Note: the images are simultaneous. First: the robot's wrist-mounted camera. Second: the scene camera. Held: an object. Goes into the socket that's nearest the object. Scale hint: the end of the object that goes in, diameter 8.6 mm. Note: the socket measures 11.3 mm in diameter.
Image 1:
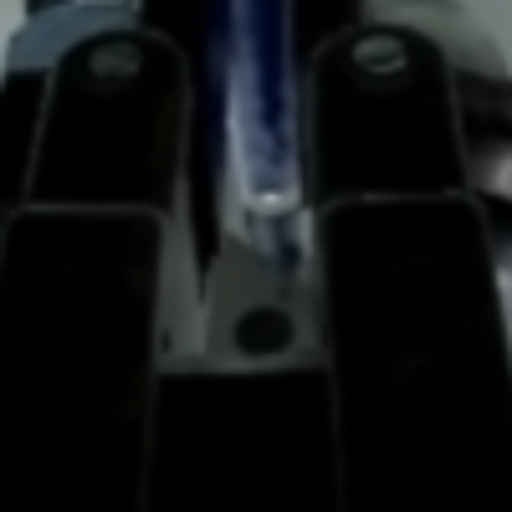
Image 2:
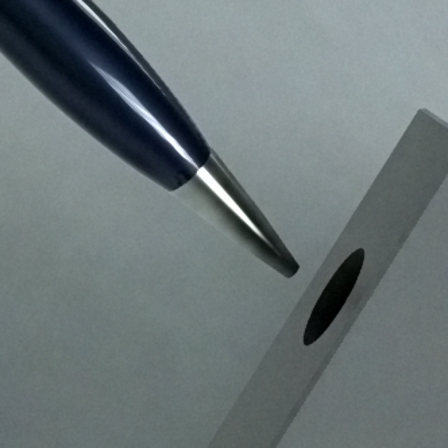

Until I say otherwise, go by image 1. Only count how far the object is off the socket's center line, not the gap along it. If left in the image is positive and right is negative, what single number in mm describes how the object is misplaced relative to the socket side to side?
-4.5 mm
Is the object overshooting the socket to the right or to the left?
right
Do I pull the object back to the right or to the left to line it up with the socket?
left
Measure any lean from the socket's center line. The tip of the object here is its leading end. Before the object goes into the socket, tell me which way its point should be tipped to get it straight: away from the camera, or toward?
Toward
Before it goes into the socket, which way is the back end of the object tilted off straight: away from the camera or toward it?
The back end is tilted 16° toward the camera.
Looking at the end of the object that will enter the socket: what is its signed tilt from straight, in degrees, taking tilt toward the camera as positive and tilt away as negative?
-16°
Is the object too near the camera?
No
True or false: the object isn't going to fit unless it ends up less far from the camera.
True
